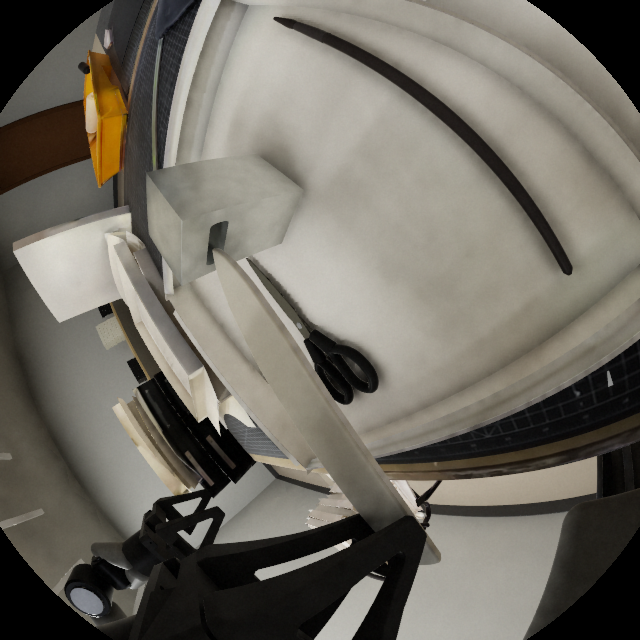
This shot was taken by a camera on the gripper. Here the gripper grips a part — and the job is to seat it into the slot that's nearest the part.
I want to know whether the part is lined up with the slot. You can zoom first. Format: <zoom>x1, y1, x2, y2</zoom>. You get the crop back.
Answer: <zoom>100, 190, 350, 440</zoom>
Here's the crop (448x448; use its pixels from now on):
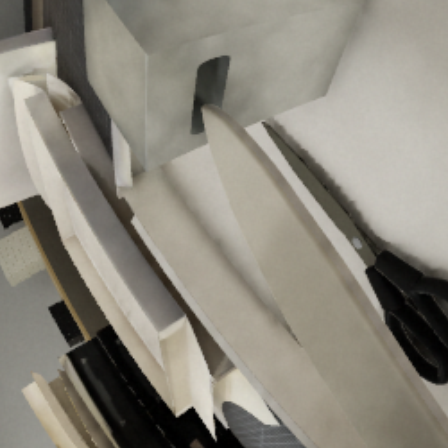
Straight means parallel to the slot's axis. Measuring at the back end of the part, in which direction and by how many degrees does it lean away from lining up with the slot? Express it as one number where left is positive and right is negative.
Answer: +10°
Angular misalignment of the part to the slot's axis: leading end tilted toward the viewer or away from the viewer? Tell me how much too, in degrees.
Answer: 2° away
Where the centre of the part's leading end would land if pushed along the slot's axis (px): (206, 103)
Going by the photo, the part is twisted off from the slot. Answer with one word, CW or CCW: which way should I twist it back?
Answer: CCW
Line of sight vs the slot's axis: 53°
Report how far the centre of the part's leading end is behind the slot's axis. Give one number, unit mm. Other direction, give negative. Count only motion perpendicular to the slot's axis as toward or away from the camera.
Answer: 1.5
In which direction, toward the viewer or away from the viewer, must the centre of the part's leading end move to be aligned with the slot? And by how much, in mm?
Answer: 1.5 mm toward
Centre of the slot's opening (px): (209, 97)
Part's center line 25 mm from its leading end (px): (244, 175)
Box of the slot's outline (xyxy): [190, 55, 229, 134]
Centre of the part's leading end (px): (207, 104)
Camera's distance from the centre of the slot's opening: 13.1 cm
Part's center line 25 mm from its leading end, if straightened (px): (258, 166)
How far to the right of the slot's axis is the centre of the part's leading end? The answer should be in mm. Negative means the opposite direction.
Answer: -1.8
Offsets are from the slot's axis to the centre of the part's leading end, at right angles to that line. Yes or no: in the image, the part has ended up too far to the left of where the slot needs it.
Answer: Yes
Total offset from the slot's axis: 2.3 mm
